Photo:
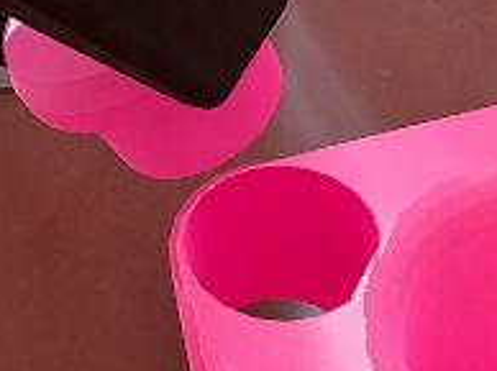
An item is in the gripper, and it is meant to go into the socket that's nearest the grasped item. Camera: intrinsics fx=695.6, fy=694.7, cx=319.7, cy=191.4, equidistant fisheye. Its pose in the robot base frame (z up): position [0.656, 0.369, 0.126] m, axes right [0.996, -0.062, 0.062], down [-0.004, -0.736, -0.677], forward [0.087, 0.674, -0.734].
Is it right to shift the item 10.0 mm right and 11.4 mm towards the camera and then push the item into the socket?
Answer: Not yet. Swing the item's back end 21° right and 8° away from the camera, pivoting on its bottom. Then make that move, and guide it straight in.
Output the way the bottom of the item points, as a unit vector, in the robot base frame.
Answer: [0.35, 0.14, -0.93]
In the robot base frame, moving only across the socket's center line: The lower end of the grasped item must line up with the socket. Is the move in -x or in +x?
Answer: +x
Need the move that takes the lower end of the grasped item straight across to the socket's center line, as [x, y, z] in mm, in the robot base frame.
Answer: [10.4, -11.0, 0.0]
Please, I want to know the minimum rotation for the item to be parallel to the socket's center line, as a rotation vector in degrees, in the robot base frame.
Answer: [-8, 21, 0]
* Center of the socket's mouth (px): (282, 237)
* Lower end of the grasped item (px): (194, 100)
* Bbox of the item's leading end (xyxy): [114, 32, 282, 178]
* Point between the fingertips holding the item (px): (130, 37)
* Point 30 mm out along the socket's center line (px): (290, 27)
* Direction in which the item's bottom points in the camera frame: [0.28, 0.52, 0.81]
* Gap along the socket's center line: 12.2 mm
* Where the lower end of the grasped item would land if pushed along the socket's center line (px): (200, 171)
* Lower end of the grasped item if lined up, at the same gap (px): (285, 165)
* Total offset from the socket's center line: 15.2 mm
